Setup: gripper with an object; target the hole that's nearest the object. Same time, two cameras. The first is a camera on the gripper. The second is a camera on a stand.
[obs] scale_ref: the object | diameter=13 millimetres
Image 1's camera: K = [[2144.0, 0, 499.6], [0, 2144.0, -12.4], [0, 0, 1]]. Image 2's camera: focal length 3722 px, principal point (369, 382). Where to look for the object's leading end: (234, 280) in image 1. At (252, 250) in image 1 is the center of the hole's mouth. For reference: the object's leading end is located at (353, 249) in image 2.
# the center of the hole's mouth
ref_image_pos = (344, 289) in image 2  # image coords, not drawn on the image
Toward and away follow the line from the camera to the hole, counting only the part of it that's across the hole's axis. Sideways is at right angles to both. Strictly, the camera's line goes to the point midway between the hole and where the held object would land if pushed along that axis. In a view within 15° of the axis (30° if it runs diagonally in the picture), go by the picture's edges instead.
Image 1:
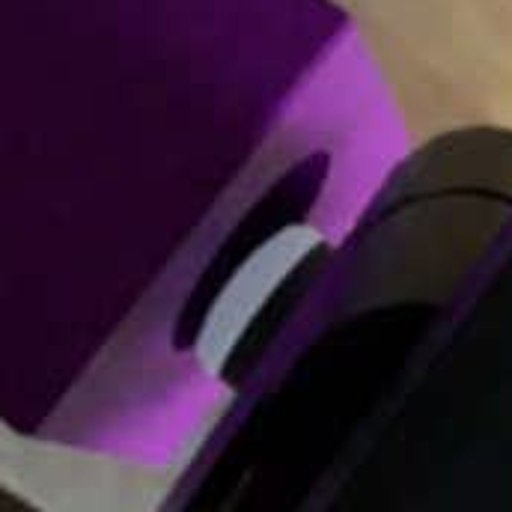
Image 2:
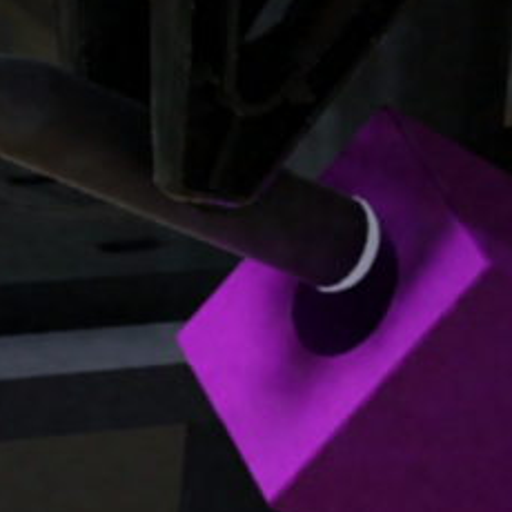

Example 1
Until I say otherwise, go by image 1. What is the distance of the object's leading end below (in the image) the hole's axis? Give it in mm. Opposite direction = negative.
3
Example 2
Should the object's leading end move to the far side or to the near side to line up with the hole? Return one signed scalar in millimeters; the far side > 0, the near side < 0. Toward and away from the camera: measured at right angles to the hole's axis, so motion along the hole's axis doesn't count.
5
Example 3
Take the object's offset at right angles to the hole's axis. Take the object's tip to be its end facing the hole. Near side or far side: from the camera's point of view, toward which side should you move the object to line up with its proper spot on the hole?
Far side
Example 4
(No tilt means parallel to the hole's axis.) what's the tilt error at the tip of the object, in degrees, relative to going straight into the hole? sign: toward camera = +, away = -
+4°
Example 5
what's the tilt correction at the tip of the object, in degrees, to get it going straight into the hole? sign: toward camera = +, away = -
-4°
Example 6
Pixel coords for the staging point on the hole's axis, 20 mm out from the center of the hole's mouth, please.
(460, 410)
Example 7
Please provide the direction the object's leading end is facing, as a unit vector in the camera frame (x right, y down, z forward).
[-0.80, -0.59, 0.13]
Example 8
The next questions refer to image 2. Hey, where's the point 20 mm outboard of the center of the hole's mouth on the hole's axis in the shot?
(241, 236)
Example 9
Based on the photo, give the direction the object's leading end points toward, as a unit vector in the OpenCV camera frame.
[0.70, 0.28, 0.66]
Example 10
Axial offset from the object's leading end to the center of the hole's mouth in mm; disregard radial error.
1 mm
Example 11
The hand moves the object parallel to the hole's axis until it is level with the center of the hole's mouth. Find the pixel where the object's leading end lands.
(359, 253)
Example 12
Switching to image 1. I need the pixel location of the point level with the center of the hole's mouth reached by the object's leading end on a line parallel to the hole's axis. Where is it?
(221, 269)
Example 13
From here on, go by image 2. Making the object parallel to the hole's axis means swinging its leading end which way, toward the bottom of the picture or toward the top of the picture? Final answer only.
Down
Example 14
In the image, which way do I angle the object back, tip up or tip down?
Tip down
